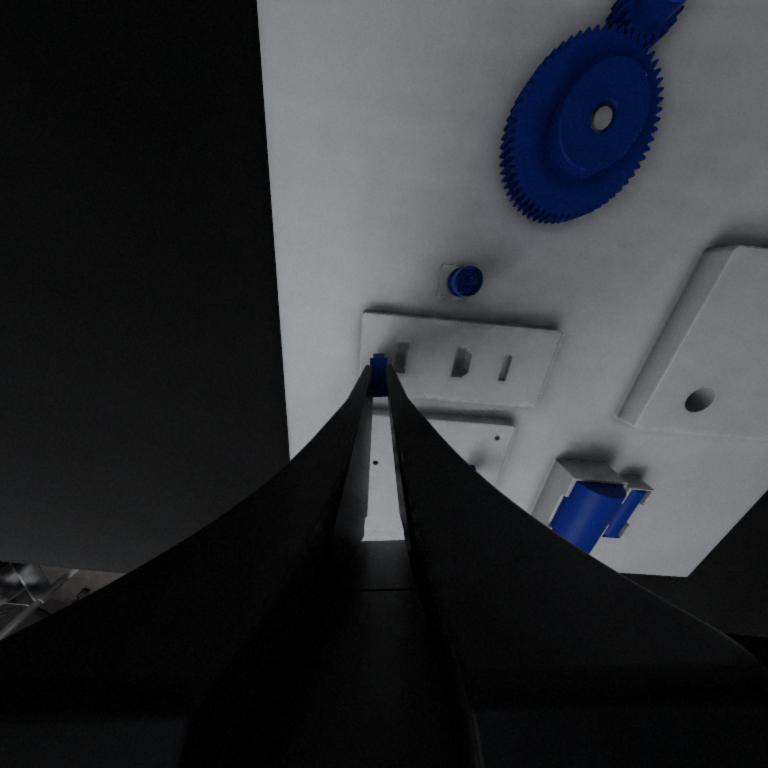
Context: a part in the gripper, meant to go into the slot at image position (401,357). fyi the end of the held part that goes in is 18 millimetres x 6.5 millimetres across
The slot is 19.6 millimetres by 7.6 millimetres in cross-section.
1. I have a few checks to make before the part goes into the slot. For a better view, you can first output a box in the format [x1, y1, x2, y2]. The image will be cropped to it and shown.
[330, 290, 440, 400]
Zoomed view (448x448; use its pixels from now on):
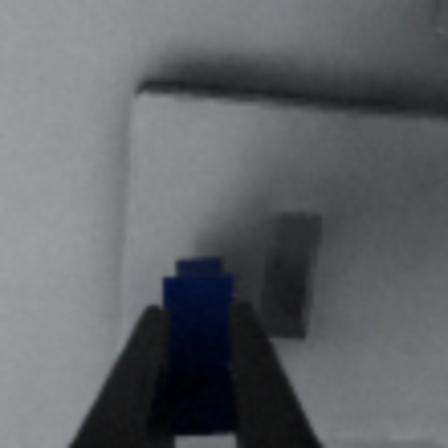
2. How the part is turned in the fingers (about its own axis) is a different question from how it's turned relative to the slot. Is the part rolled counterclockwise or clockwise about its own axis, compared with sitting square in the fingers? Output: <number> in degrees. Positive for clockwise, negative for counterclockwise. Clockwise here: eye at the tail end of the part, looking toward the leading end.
-0.4
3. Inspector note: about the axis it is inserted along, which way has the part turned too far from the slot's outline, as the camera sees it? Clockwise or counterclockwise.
counterclockwise
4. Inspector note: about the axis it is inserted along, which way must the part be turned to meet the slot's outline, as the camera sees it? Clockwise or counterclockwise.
clockwise
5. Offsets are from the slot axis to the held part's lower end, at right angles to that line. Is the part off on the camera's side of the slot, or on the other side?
the other side
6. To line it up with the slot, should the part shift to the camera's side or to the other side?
the camera's side
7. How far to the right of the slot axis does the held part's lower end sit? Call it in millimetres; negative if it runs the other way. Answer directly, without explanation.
-13.3
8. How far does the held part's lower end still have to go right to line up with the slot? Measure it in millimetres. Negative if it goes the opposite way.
13.3
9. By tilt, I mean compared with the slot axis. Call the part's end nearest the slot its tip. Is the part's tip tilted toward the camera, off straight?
Yes.
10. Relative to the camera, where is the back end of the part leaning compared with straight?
Away from the camera
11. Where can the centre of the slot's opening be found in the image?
(290, 276)
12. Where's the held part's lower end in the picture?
(202, 315)
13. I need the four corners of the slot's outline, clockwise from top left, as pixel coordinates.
(272, 209), (324, 213), (307, 340), (257, 336)
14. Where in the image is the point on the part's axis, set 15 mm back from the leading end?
(202, 362)
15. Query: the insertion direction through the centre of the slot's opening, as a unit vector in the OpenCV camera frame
[0.01, -0.38, 0.93]
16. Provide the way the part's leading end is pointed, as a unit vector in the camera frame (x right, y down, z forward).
[-0.01, -0.48, 0.87]
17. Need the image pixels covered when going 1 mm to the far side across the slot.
6.5
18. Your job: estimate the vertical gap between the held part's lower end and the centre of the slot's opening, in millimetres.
2.5 mm
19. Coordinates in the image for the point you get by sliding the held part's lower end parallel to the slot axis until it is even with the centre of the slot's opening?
(203, 309)
